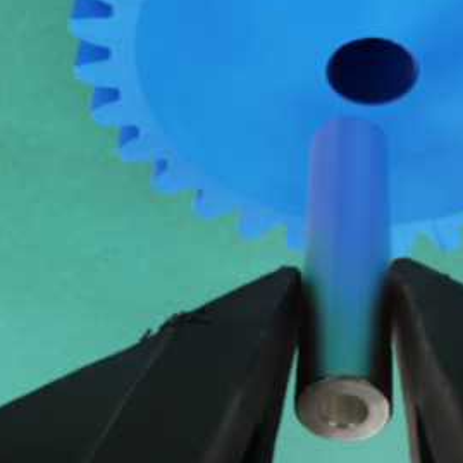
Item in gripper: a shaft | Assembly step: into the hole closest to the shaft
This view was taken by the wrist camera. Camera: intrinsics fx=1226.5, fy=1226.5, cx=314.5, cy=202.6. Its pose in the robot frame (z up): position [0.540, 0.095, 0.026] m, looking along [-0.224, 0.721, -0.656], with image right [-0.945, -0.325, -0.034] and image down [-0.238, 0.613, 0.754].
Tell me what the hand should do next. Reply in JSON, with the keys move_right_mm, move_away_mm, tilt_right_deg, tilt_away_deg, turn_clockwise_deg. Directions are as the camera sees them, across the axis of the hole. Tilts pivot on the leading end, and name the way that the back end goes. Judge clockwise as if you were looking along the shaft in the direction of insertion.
{"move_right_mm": 3.4, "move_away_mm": -1.7, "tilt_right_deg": 0, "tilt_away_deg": 9, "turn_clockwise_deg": 0}

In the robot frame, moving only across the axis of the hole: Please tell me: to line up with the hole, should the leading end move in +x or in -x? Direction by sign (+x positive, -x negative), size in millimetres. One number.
-2.6

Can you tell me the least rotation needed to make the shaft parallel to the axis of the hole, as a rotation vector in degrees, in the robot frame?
[-9, -3, 0]

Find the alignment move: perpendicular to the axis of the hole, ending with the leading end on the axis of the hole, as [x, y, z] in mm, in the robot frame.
[-2.6, -2.8, 0.0]

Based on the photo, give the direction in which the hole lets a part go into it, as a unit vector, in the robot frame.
[0.00, 0.00, -1.00]
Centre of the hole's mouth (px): (372, 72)
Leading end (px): (349, 145)
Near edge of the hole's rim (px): (372, 39)
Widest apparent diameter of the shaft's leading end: 78 px
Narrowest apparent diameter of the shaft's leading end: 62 px
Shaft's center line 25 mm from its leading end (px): (347, 254)
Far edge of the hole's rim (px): (371, 103)
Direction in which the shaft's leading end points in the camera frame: [0.04, -0.64, 0.77]
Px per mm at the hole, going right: 6.2
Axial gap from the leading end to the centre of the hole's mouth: 14.8 mm
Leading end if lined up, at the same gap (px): (371, 138)
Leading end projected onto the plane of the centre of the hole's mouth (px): (351, 80)
